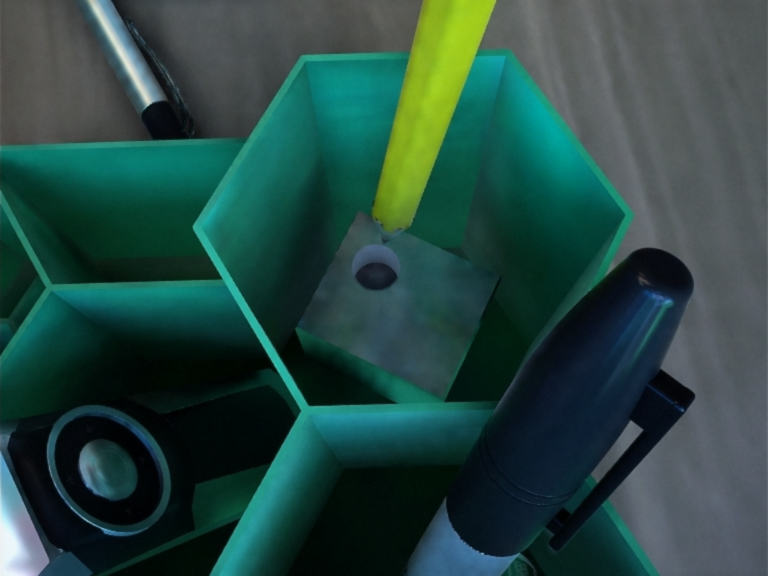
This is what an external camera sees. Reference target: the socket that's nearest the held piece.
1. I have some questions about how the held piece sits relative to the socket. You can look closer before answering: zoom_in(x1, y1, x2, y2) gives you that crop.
zoom_in(290, 160, 440, 310)
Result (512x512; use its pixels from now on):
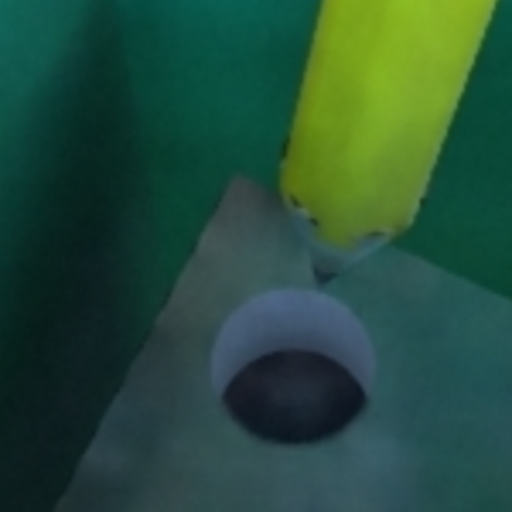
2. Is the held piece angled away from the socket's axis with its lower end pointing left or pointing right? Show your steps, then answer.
Lower end at [321, 280]
30 mm back along its center line: [387, 67]
If it were straight, that would be at [323, 56]
The difference has a component of 64.2 px right
At about 22.28 px/mm, that's 64.2 / 22.28 = 2.9 mm
Its back end leans asin(2.9 / 30) = 6° that way, so its lower end points left
So: left
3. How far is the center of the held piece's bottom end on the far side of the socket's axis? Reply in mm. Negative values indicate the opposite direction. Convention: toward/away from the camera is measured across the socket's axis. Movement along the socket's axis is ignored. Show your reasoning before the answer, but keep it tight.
Lower end at [321, 280], socket at [292, 365]
Gap along the axis ≈ 12.6 mm
Pushed straight in, it lands at [320, 352]
Its miss has a component of 13.0 px to the far side
Scale that way ≈ 16.15 px/mm
Offset = 13.0 / 16.15 = 0.8 mm
So: +0.8
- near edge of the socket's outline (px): [293, 445]
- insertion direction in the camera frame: [0.00, 0.28, 0.96]
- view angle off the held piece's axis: 20°
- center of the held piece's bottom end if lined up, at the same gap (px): [291, 294]
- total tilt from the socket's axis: 6°
